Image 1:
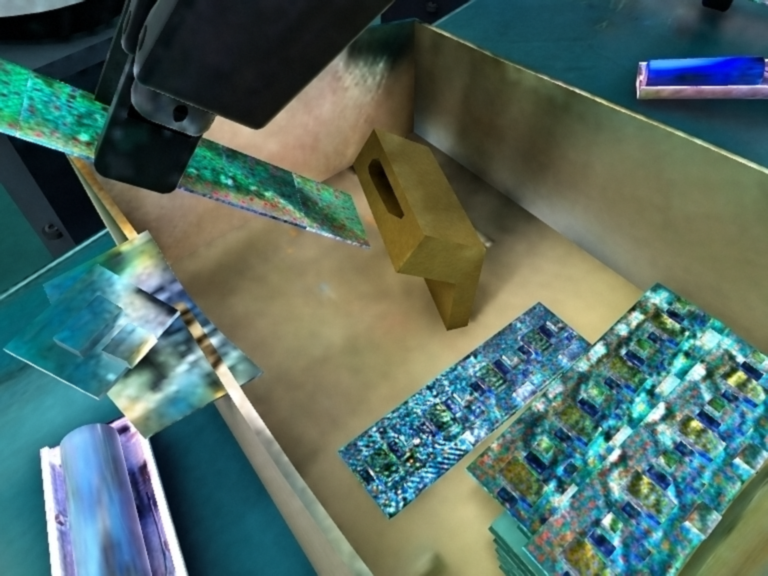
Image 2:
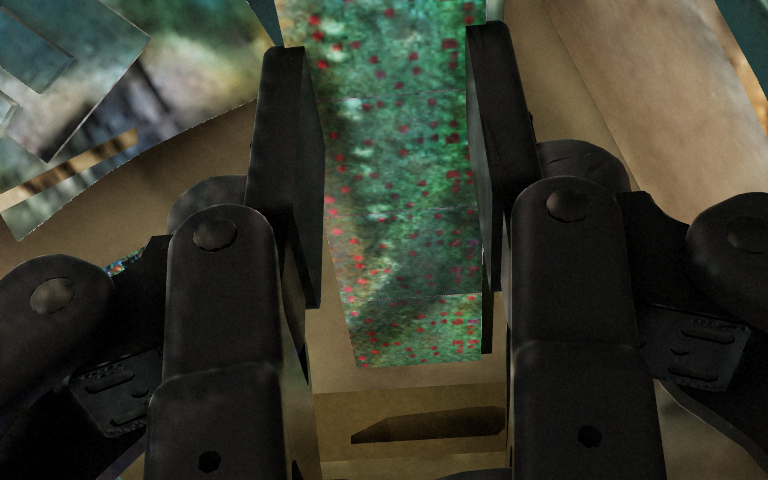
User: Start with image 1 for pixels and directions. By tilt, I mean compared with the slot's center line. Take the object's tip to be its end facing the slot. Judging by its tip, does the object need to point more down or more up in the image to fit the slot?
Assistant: up
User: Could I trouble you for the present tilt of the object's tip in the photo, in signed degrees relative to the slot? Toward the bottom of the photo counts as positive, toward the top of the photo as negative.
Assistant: +5.1°
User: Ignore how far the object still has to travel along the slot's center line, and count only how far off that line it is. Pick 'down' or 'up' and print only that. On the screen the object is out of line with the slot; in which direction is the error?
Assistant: down
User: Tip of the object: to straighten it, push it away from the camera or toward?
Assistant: Toward
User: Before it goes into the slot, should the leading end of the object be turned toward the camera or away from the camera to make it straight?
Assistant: toward
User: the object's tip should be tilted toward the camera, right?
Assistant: yes
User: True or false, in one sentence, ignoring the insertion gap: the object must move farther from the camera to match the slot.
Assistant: False, it must not move farther from the camera.
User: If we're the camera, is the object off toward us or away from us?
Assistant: away from us
